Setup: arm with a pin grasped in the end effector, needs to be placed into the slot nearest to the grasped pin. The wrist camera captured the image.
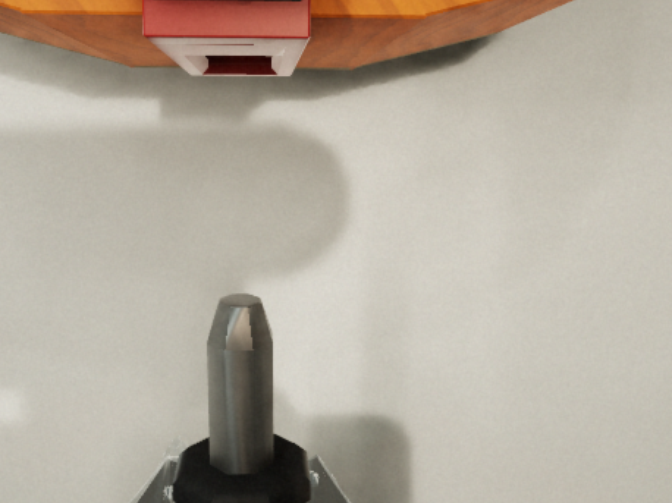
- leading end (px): (239, 299)
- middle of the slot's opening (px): (236, 65)
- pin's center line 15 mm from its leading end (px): (241, 413)
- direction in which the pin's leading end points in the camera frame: [0.00, -0.98, -0.18]
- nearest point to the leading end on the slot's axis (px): (238, 277)
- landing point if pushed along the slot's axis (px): (236, 55)

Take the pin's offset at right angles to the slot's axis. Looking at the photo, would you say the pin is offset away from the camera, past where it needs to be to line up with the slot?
No

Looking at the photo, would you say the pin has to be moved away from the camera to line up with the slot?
Yes
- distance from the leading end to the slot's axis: 12 mm
